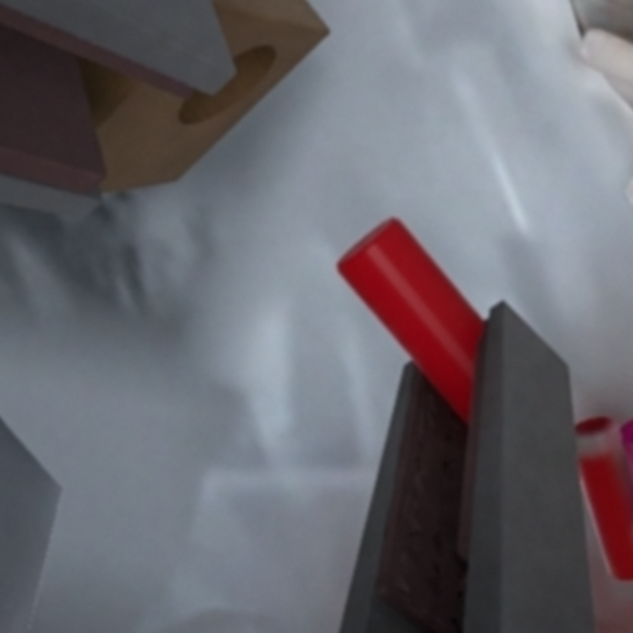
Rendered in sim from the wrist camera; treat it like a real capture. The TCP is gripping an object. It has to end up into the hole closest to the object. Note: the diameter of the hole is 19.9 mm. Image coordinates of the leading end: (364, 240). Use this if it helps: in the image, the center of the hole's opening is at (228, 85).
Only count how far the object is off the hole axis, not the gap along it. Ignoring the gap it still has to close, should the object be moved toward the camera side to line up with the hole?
Yes

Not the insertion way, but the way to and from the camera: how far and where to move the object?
11.5 mm closer to the camera

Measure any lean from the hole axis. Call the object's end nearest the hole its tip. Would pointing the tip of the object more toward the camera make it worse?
Yes

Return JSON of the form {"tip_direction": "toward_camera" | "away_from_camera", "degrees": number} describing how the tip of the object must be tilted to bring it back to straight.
{"tip_direction": "away_from_camera", "degrees": 11}

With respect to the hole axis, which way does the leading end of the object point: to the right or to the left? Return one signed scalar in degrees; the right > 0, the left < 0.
-1

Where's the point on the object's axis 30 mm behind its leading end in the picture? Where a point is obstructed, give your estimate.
(466, 361)

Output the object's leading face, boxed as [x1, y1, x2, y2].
[333, 214, 396, 267]

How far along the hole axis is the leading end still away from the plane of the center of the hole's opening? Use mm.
33.2 mm

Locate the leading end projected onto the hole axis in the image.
(353, 242)

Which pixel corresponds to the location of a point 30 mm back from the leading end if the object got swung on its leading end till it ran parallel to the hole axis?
(467, 368)

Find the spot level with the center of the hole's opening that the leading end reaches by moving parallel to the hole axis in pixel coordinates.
(248, 96)
